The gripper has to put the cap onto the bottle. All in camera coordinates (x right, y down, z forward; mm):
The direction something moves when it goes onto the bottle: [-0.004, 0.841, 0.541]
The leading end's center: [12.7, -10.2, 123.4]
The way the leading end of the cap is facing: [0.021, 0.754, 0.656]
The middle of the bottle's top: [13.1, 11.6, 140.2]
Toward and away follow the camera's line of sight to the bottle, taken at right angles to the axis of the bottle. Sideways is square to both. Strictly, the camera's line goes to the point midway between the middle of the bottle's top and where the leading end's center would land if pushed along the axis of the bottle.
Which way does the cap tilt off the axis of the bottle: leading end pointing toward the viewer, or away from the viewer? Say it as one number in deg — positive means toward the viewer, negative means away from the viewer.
-8.4

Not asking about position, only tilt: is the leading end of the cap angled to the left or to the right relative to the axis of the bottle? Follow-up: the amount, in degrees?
0.5 deg right

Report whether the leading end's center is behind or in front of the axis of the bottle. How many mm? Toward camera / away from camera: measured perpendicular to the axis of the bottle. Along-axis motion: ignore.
2.3 mm in front
